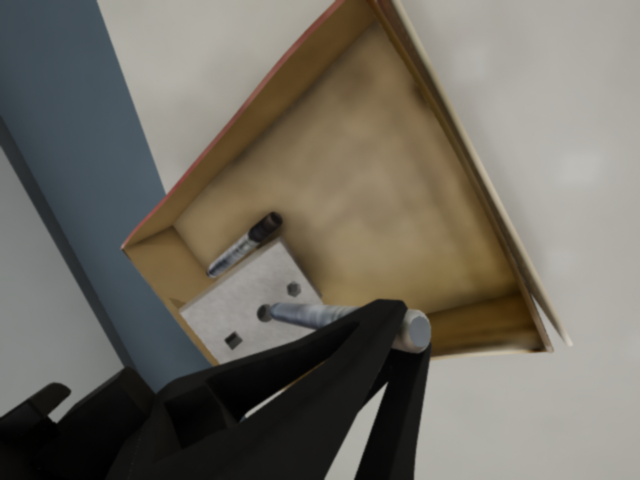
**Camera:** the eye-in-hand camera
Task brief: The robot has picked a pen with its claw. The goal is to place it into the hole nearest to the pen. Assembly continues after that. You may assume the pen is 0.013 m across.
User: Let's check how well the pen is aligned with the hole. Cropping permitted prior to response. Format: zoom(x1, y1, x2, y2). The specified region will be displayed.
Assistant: zoom(220, 260, 320, 360)
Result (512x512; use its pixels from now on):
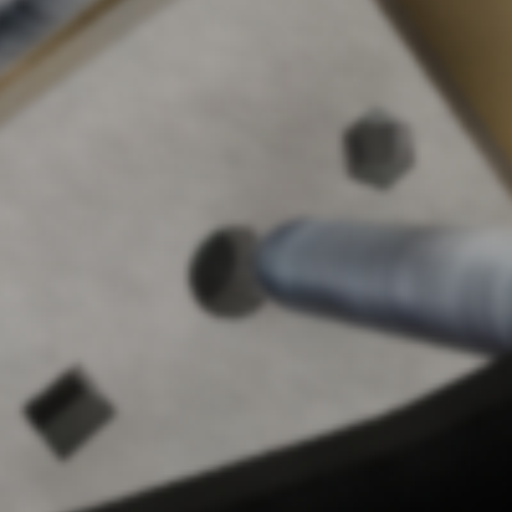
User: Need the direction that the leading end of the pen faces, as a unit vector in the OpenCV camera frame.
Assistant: [-0.46, 0.17, 0.87]
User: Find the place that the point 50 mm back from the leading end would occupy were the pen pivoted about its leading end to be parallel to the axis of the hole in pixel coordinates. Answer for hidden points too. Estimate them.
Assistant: [394, 290]
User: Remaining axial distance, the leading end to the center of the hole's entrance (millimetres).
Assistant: Can't tell exactly at this size: probably 0 to 24 mm. A closer look would settle it.
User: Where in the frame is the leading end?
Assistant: [267, 260]
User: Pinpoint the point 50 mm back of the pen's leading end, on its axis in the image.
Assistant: [396, 278]
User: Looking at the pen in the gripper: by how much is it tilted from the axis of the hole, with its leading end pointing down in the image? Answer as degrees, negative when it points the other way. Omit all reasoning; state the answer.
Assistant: 2
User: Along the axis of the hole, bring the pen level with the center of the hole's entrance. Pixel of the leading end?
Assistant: [251, 256]
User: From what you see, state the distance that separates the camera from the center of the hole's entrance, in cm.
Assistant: 23.3 cm
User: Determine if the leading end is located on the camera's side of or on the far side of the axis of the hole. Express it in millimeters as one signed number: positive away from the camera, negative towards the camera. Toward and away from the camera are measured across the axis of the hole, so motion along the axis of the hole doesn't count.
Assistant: 2.0
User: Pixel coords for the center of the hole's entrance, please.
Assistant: [234, 272]
